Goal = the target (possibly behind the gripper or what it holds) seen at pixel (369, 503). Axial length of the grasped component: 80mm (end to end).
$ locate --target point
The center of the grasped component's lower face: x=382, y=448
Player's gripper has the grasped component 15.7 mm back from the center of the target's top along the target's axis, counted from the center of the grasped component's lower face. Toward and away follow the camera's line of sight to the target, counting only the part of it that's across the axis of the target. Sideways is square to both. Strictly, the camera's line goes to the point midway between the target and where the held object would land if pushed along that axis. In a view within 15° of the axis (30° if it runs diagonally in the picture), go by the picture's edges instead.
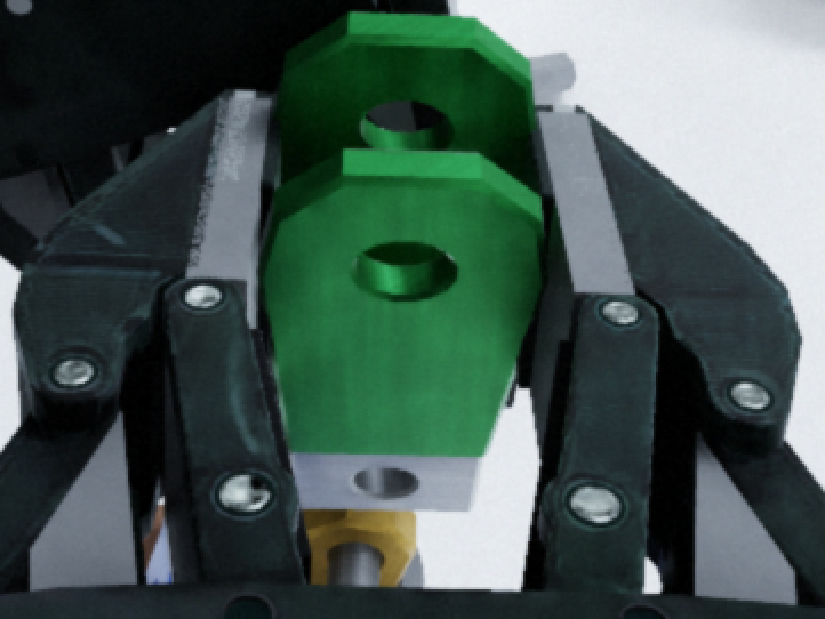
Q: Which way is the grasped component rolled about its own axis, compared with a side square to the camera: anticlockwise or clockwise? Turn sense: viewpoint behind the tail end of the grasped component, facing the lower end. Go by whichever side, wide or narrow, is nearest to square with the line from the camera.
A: anticlockwise
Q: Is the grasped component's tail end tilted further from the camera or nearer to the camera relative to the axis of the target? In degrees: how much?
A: nearer, 15°
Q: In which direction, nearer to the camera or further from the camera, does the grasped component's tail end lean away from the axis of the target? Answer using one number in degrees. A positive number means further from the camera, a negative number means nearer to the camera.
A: -15
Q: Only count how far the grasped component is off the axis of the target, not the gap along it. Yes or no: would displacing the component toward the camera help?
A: No
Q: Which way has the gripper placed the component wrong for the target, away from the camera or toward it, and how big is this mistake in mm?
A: Toward the camera, 2.6 mm.
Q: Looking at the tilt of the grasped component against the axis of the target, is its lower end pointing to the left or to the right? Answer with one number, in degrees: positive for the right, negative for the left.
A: 10
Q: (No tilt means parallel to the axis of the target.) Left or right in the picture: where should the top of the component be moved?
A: Right
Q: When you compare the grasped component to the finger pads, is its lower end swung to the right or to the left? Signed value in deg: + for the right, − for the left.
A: 1
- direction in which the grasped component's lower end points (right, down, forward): [-0.06, 0.69, 0.72]
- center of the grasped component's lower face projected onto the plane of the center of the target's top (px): x=352, y=510
